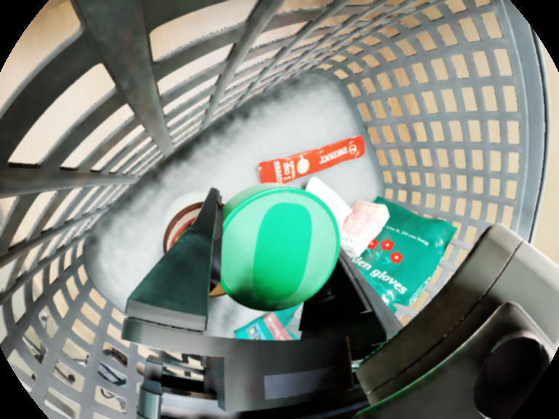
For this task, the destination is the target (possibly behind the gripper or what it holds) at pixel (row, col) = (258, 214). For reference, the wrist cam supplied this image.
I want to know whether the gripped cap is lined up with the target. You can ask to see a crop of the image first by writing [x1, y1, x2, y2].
[70, 90, 350, 370]
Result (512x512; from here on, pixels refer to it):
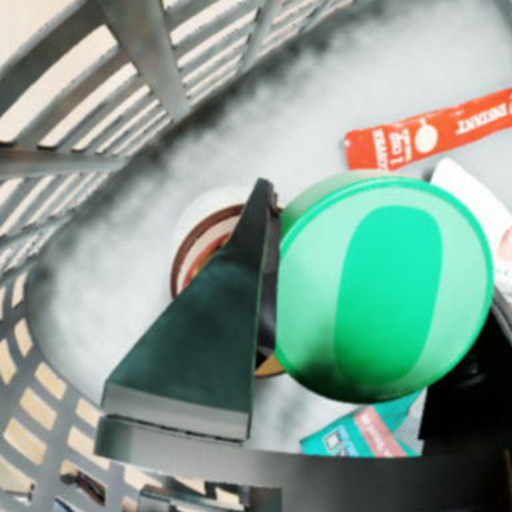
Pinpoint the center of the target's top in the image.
[264, 307]
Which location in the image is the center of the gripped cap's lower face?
[366, 278]
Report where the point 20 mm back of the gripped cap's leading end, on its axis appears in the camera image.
[388, 303]
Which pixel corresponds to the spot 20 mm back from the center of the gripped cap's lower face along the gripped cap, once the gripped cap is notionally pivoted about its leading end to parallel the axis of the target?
[400, 302]
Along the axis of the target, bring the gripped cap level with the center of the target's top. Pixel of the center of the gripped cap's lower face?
[339, 258]
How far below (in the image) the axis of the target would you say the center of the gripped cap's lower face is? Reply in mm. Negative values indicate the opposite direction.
-14
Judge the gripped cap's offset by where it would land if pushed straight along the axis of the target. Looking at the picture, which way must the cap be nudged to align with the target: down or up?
Down
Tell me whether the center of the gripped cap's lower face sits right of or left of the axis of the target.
Right
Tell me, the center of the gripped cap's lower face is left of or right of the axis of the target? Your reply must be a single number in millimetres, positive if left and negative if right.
-29
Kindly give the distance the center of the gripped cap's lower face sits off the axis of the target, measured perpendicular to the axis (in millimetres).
32 mm
